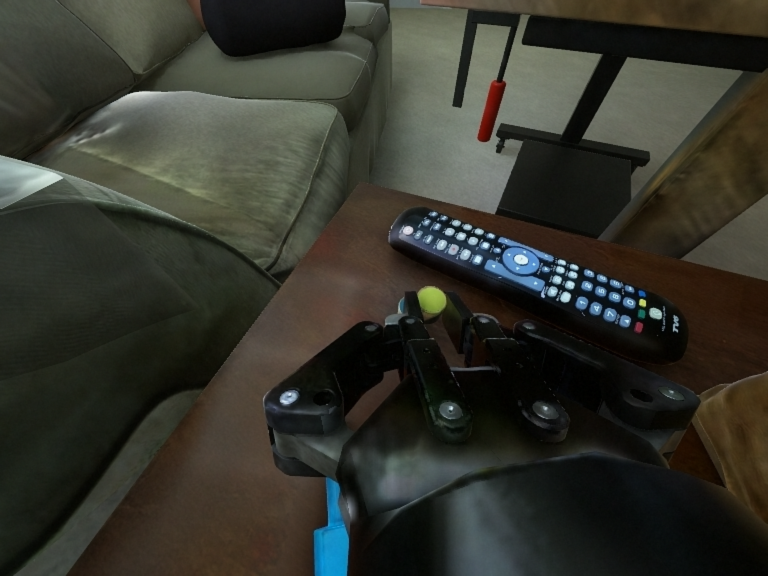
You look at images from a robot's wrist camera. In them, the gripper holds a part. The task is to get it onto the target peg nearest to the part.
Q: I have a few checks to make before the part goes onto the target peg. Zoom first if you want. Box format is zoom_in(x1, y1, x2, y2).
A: zoom_in(370, 250, 470, 350)
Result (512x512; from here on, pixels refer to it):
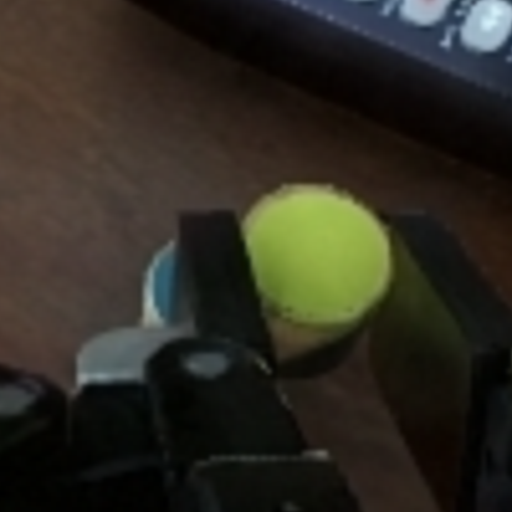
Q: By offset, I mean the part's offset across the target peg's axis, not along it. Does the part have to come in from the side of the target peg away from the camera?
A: No
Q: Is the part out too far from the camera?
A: No
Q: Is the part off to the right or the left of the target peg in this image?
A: The right
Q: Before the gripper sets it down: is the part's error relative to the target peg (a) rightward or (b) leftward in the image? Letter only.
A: a
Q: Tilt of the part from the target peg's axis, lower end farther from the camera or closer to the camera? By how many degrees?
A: Farther, 7.6°
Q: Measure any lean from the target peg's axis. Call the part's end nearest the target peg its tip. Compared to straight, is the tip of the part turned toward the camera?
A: No
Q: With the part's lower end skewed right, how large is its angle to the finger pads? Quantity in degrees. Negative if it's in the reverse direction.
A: -0.1
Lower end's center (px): (290, 313)
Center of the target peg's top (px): (214, 283)
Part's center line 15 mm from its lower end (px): (310, 266)
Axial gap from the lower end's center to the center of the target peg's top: 2.5 mm
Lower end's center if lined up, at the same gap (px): (216, 273)
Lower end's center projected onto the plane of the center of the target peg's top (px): (288, 323)
